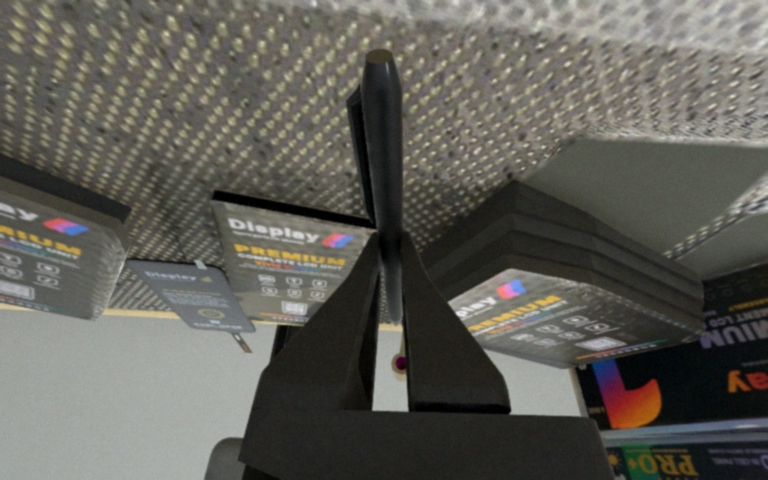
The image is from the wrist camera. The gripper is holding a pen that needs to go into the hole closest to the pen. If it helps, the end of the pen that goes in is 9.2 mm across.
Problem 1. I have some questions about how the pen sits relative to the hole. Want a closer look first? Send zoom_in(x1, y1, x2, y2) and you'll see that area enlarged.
zoom_in(350, 300, 450, 400)
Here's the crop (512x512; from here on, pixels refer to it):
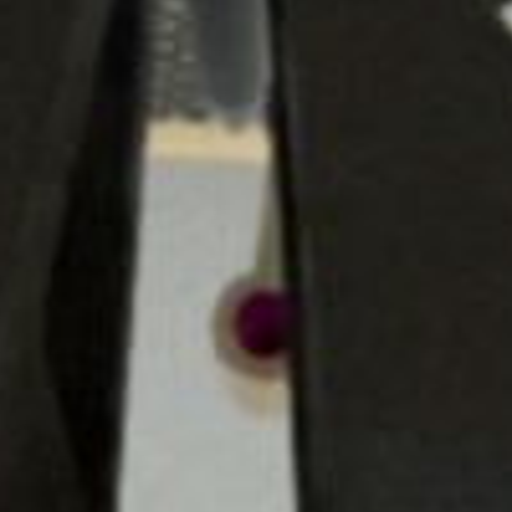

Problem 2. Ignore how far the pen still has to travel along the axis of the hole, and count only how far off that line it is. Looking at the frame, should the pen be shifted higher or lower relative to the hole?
Lower

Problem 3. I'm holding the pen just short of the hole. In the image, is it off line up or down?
up

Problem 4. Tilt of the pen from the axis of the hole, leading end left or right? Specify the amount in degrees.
left, 1°
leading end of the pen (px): (236, 130)
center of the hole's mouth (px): (266, 324)
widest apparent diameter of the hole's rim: 62 px
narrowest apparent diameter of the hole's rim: 58 px
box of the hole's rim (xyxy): [236, 293, 296, 354]
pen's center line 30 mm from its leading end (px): (230, 43)
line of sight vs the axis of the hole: 14°
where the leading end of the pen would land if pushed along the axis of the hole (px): (253, 310)
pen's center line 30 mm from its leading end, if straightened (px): (227, 38)
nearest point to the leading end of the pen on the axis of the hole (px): (253, 147)
